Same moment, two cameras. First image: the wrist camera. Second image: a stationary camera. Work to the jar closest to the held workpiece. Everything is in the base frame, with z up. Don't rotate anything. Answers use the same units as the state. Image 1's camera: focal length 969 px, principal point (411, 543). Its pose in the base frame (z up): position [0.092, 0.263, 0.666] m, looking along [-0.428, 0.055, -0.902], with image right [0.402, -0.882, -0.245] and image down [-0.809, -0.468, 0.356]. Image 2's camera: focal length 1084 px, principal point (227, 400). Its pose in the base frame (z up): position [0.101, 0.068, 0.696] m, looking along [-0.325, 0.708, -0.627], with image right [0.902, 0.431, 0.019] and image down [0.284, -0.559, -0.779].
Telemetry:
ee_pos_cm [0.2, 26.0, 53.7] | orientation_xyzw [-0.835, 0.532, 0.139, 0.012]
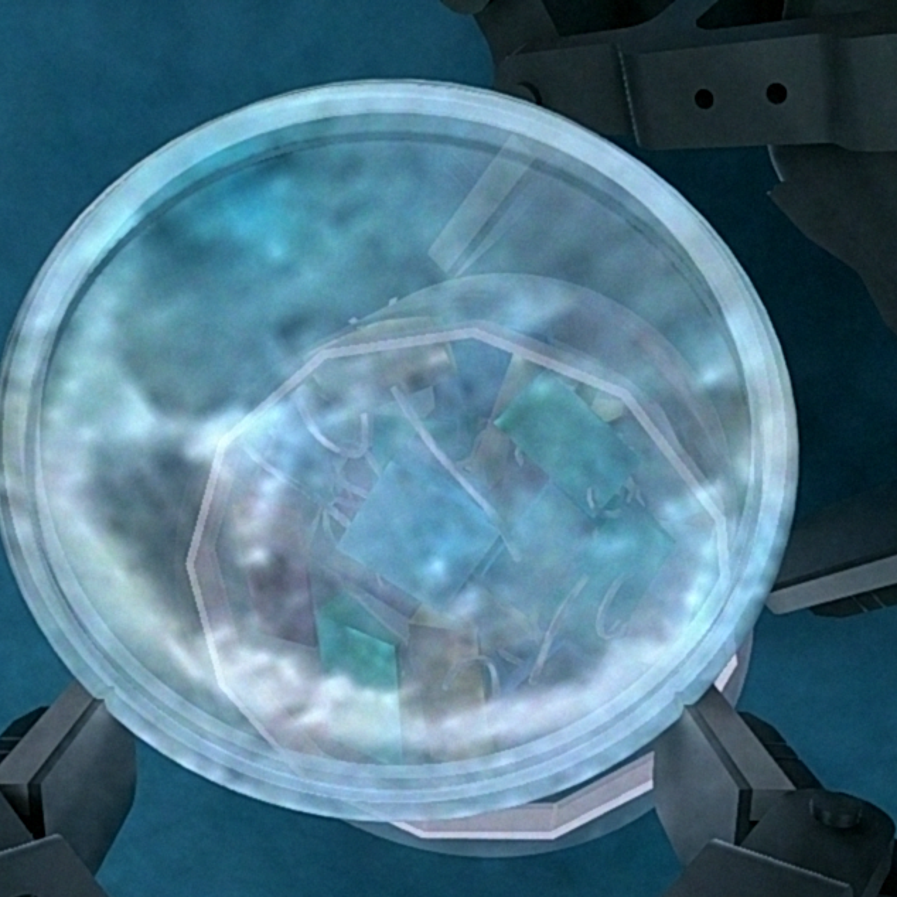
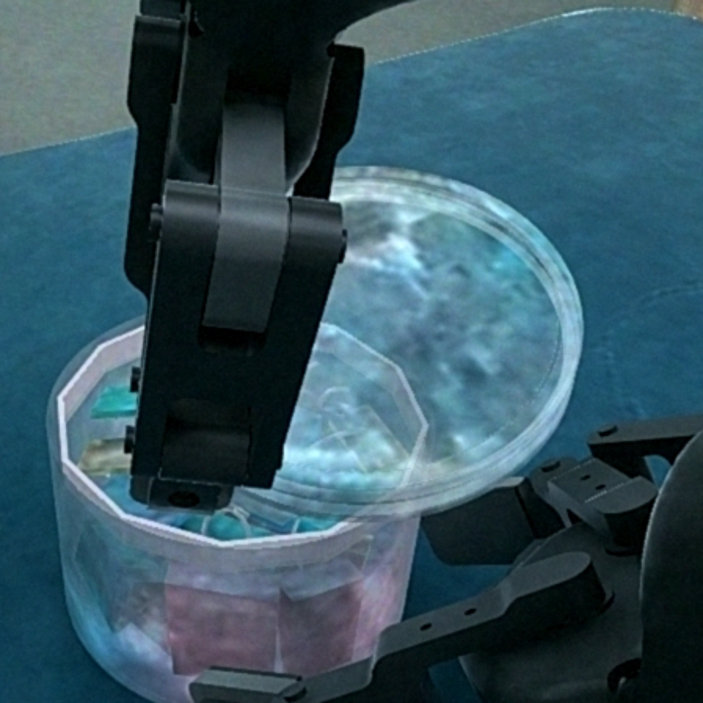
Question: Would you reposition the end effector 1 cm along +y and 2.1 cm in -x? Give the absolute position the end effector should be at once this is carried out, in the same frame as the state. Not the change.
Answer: [-1.9, 27.0, 53.7]

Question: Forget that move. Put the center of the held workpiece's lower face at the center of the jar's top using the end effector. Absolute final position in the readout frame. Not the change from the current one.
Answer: [-2.2, 24.6, 51.7]

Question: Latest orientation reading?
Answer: [-0.835, 0.532, 0.139, 0.012]
